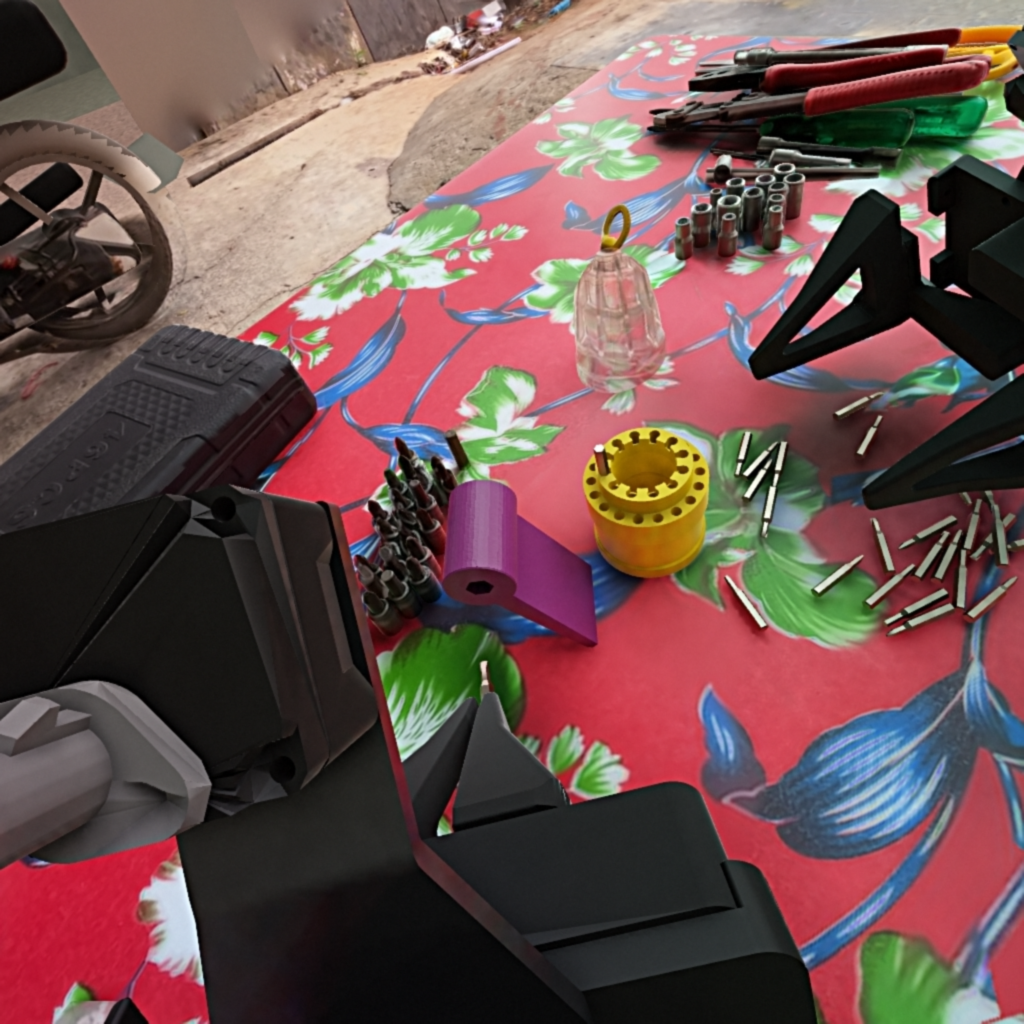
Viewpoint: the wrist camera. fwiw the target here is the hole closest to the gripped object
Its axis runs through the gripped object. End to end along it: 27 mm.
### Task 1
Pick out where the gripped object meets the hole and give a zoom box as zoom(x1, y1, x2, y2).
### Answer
zoom(390, 520, 580, 710)
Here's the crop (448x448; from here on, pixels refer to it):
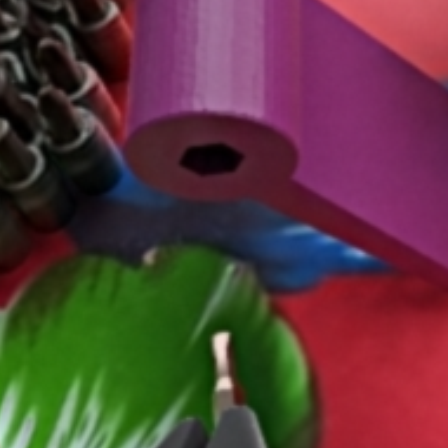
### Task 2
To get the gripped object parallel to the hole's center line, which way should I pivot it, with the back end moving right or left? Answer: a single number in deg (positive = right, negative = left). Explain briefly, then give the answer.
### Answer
Leading end at (220, 334)
10 mm back along its center line: (228, 402)
If it were straight, that would be at (218, 405)
The difference has a component of 10.4 px right
At about 7.56 px/mm, that's 10.4 / 7.56 = 1.4 mm
Its back end leans asin(1.4 / 10) = 8° that way, so its leading end points left
Final answer: -8
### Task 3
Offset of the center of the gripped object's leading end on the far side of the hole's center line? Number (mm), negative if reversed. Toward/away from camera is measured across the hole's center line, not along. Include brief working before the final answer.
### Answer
Leading end at (220, 334), hole at (211, 159)
Gap along the axis ≈ 29.2 mm
Pushed straight in, it lands at (227, 148)
Its miss has a component of 11.5 px to the near side
Scale that way ≈ 3.36 px/mm
Offset = 11.5 / 3.36 = 3.4 mm
Final answer: -3.4
